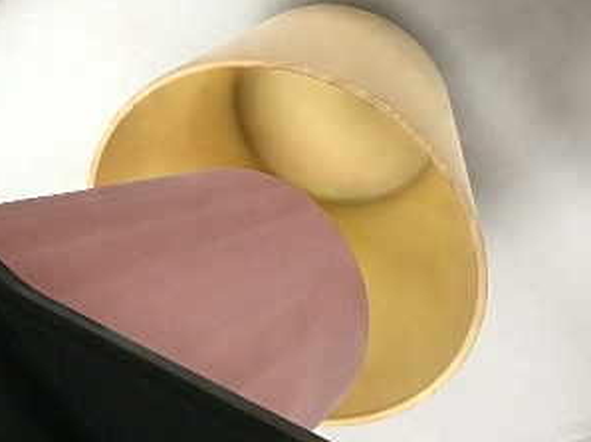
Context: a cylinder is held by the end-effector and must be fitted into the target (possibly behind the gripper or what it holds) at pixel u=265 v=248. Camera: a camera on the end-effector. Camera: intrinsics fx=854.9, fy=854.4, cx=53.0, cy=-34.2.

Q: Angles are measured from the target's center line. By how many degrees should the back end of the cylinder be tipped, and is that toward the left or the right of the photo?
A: 14°, toward the right.
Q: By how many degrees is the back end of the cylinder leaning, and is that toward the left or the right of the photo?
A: 14°, toward the left.
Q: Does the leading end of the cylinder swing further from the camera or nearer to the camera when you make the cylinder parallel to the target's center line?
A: Nearer
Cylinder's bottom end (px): [240, 295]
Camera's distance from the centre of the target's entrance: 17.8 cm
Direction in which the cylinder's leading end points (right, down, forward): [0.56, 0.13, 0.82]
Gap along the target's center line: 17.3 mm
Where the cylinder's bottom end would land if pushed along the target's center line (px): [264, 246]
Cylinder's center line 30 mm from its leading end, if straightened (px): [185, 410]
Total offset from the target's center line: 0.4 mm
